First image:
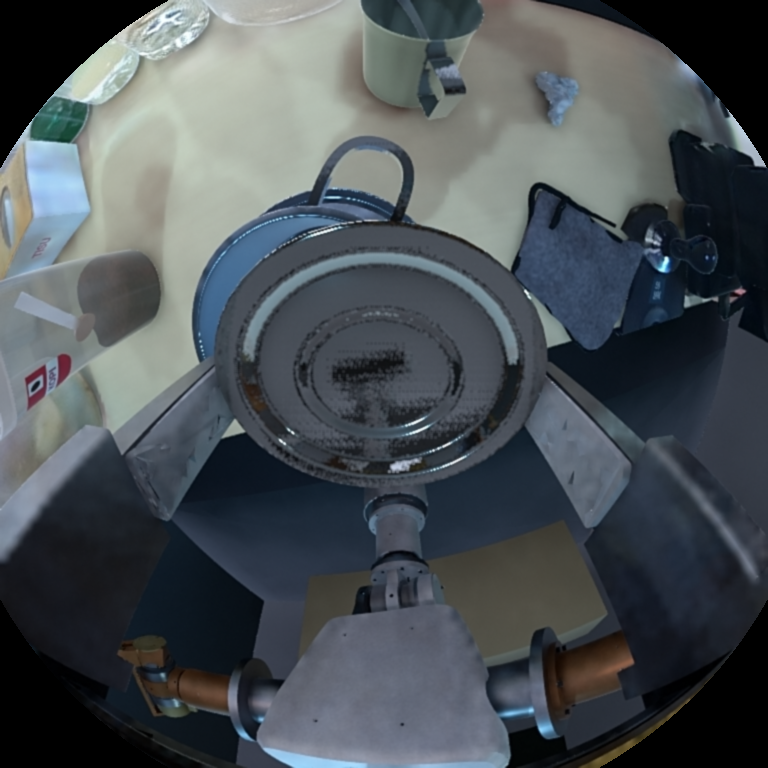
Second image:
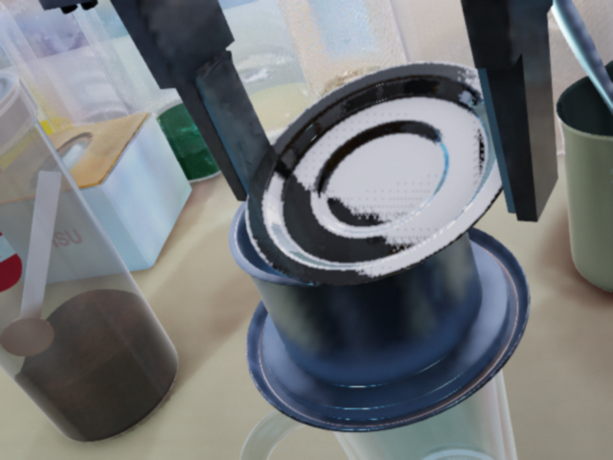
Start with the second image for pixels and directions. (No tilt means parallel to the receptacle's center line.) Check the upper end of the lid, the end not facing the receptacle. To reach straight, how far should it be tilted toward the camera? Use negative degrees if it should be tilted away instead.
-10°
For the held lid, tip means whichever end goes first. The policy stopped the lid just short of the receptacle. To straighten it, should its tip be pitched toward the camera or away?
Its tip should be pitched toward the camera.
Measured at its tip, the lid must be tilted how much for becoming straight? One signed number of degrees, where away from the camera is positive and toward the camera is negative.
-10°
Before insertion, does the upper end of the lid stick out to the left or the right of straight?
left
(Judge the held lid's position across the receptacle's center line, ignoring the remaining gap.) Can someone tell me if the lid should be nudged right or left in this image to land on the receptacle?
It should be nudged left.
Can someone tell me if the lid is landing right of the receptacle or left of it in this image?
It's landing right of it.
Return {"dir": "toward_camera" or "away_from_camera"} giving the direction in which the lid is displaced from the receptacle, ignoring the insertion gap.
{"dir": "toward_camera"}
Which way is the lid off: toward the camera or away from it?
Toward the camera, 16.6 mm.
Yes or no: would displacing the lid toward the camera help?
No
